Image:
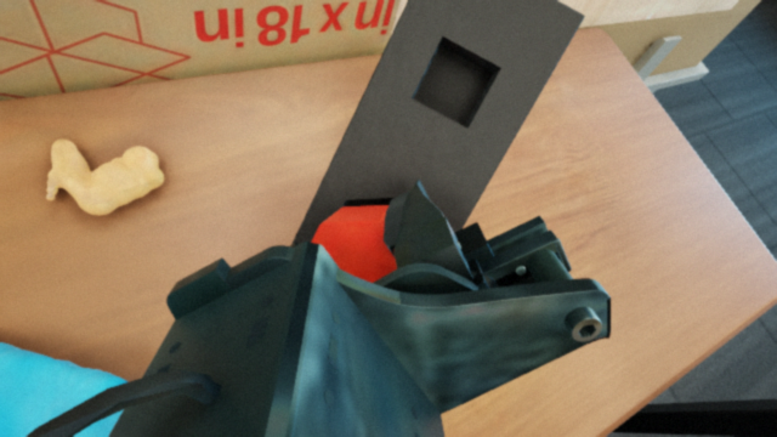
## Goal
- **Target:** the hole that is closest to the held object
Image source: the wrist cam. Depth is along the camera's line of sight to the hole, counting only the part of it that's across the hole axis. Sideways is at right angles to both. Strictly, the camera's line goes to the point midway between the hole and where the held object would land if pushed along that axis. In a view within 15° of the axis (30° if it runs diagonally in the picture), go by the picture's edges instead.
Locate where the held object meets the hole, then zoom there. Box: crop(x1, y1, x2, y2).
crop(270, 140, 470, 340)
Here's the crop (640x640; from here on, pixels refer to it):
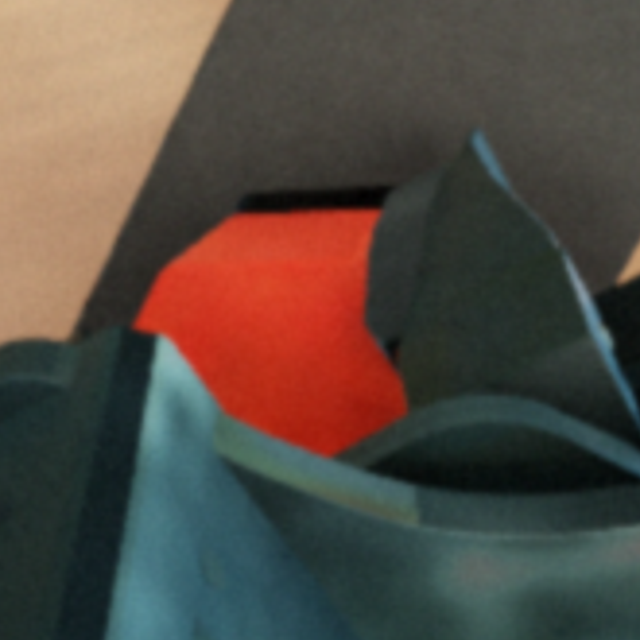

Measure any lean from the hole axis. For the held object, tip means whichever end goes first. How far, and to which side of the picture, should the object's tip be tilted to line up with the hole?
3° to the left

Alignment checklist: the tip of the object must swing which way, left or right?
left

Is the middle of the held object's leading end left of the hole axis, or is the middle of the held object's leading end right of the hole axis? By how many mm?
right, 0.1 mm

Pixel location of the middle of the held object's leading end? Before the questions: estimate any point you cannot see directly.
(321, 347)

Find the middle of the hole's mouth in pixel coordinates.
(332, 318)

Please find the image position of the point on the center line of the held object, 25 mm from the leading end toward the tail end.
(278, 421)

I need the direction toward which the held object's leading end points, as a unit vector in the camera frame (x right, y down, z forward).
[0.11, -0.20, 0.97]

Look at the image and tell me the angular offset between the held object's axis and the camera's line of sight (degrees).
18°

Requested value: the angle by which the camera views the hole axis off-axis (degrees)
16°

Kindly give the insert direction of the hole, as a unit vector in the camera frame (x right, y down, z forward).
[0.07, -0.21, 0.97]

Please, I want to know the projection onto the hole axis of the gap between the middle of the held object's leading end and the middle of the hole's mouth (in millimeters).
11.3 mm

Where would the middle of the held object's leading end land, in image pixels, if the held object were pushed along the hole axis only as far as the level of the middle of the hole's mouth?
(332, 319)
